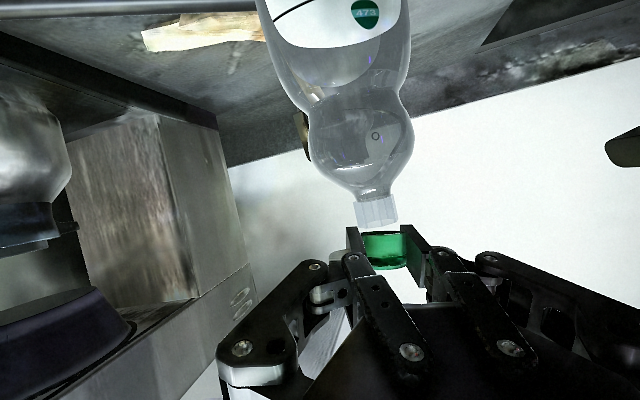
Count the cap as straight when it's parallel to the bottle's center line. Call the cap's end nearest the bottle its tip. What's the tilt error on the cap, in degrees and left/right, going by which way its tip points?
7.9° right
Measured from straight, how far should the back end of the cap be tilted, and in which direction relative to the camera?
7.5°, away from the camera
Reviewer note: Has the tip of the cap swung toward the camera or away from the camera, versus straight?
The tip has swung 7.5° away from the camera.
